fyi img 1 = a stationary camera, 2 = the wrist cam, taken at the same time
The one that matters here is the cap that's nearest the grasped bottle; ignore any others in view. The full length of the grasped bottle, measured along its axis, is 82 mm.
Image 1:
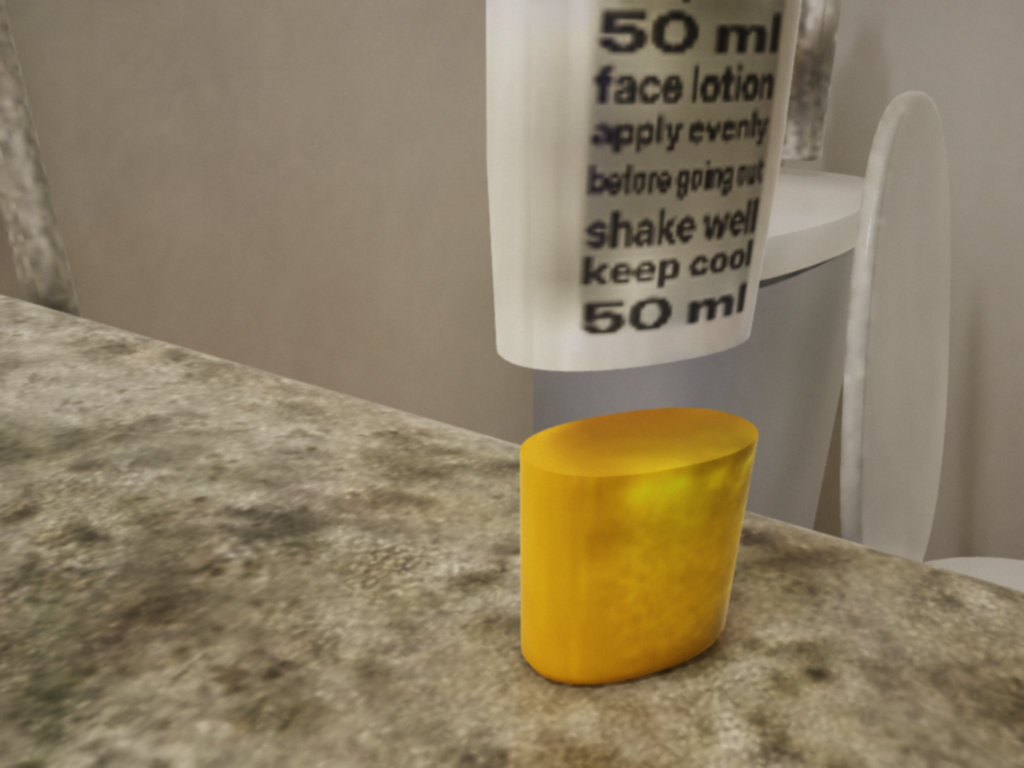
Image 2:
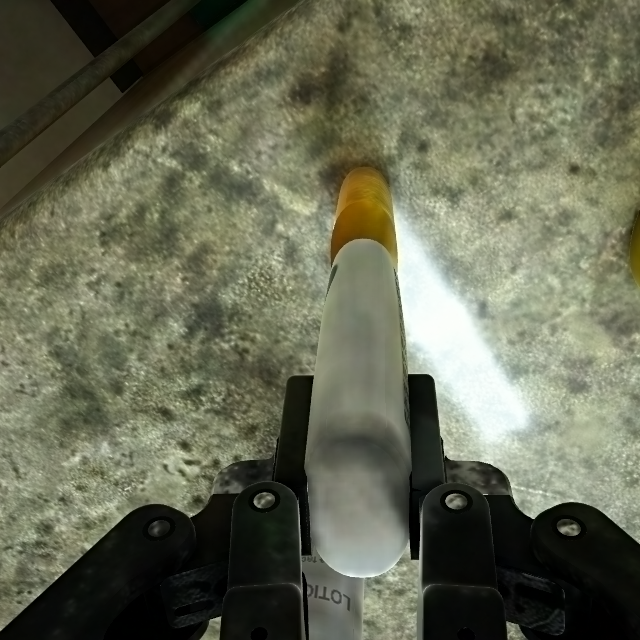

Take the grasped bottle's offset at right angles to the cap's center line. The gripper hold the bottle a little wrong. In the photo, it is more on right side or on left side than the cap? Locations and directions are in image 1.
Left side
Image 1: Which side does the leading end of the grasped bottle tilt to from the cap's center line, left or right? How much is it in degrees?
right, 1 degree
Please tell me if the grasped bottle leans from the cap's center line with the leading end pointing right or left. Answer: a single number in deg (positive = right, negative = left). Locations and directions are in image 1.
1
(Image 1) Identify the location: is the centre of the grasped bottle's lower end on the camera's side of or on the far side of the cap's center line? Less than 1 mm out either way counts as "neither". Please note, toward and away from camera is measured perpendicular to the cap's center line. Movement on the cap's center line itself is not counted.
camera's side
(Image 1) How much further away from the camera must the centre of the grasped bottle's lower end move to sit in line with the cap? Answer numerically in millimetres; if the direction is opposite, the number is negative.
3
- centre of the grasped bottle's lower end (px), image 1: (627, 339)
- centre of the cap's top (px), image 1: (642, 439)
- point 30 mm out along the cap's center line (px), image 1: (660, 238)
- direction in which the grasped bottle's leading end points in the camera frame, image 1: [-0.02, 0.93, 0.36]
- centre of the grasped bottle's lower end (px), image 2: (364, 299)
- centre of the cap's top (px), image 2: (364, 261)
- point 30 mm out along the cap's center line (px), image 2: (362, 311)
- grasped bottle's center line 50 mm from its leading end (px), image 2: (361, 409)
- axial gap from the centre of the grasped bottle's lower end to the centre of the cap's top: 16 mm
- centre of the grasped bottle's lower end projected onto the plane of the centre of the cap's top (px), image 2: (365, 274)
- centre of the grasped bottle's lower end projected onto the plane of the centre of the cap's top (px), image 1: (619, 444)
